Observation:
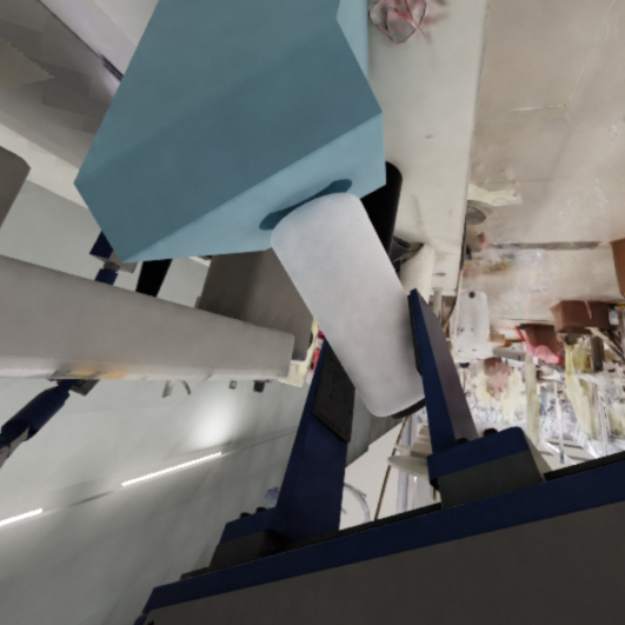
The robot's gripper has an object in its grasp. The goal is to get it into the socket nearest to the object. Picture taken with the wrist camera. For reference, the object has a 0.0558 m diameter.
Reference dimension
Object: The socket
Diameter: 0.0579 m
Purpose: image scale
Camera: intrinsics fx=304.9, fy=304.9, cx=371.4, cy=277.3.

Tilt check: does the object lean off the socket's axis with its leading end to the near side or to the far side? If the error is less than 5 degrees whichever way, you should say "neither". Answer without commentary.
far side

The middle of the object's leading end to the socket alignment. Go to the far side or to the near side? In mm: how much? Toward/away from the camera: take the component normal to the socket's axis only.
Can't tell exactly from this view: somewhere between 5.0 mm to the near side and 8.0 mm to the far side. I'd look again from closer, or from another side.

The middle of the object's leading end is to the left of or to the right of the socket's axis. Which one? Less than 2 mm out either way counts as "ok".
ok
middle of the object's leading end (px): (314, 219)
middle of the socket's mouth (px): (307, 206)
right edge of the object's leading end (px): (355, 198)
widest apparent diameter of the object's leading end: 94 px
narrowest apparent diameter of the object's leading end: 37 px
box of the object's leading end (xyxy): [269, 190, 355, 243]
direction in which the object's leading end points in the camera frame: [-0.48, -0.87, 0.13]
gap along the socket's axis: 8.4 mm
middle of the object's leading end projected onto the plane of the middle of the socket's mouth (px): (307, 206)
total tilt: 13 degrees
